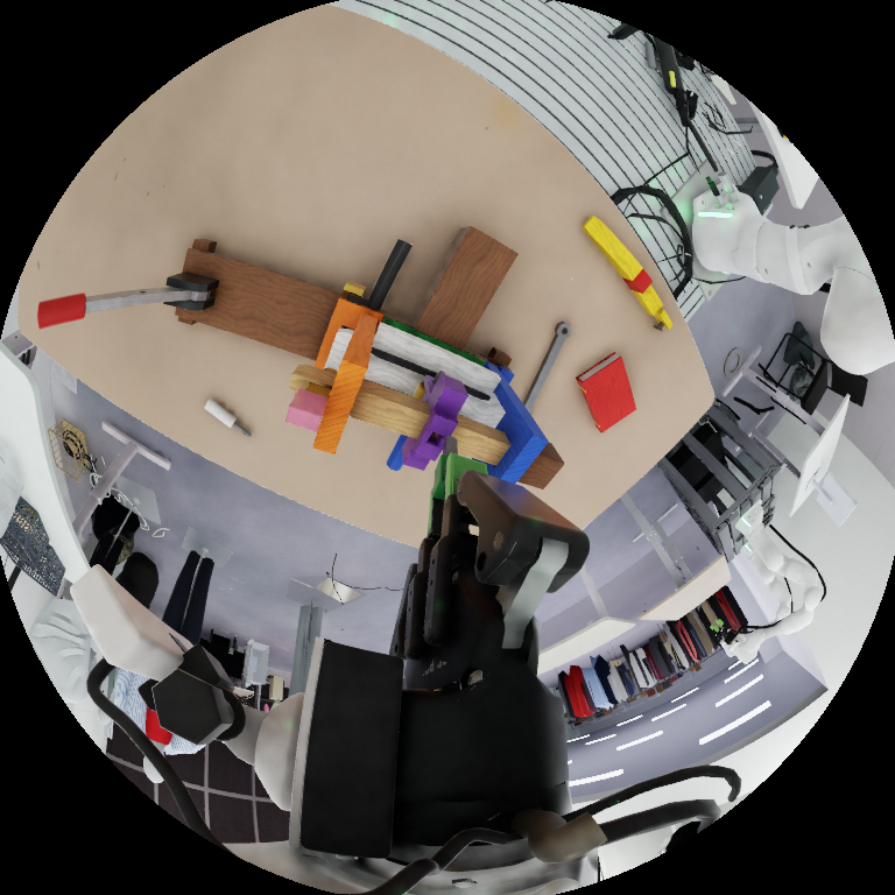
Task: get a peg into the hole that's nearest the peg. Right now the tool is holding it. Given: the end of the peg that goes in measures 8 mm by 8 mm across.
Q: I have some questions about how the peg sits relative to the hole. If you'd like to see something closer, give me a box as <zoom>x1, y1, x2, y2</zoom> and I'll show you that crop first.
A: <zoom>400, 390, 520, 510</zoom>
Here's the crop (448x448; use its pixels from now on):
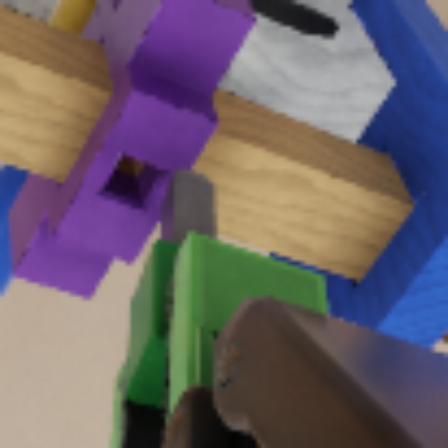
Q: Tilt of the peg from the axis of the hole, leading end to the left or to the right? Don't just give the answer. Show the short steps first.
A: Leading end at (187, 180)
10 mm back along its center line: (187, 213)
If it were straight, that would be at (196, 212)
The difference has a component of 8.8 px to the left
At about 5.62 px/mm, that's 8.8 / 5.62 = 1.6 mm
Its tail end leans asin(1.6 / 10) = 9° that way, so its leading end points to the right
So: right
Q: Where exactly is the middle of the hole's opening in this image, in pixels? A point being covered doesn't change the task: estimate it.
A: (133, 182)
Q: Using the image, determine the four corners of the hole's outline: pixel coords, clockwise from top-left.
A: (121, 155), (166, 170), (143, 208), (99, 193)
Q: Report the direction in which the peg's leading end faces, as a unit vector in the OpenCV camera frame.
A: [0.01, -0.61, 0.80]
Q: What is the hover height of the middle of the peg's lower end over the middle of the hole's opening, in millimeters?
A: 3.6
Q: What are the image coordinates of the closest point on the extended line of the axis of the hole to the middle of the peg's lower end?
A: (135, 193)
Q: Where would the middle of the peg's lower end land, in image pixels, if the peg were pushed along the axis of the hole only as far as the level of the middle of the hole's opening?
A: (184, 169)
